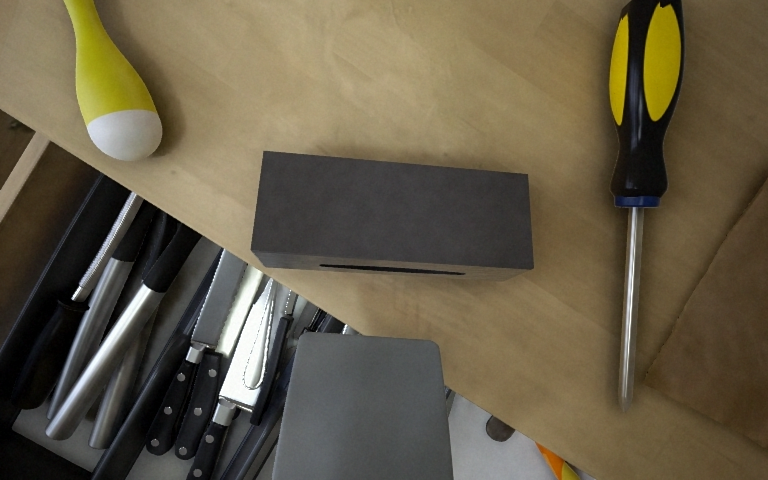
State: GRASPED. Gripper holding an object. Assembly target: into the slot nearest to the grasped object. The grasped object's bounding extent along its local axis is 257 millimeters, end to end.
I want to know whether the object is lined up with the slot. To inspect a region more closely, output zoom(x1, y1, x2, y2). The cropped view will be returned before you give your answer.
zoom(200, 140, 540, 480)
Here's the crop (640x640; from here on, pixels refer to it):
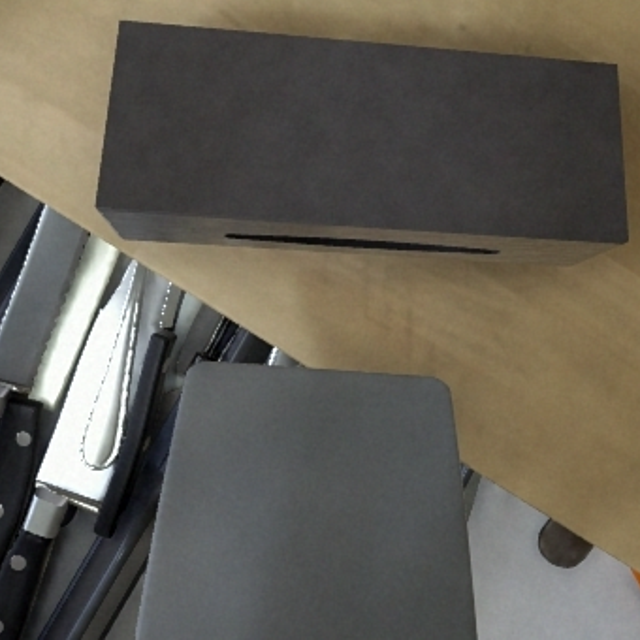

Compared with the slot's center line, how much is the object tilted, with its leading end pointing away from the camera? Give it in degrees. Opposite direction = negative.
23
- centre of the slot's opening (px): x=364, y=244
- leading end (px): x=320, y=368
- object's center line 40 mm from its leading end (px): x=313, y=582
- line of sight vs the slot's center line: 78°
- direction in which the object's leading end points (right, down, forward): [0.01, -0.78, 0.62]
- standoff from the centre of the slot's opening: 27 mm
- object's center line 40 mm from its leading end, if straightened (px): x=310, y=581
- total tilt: 23°
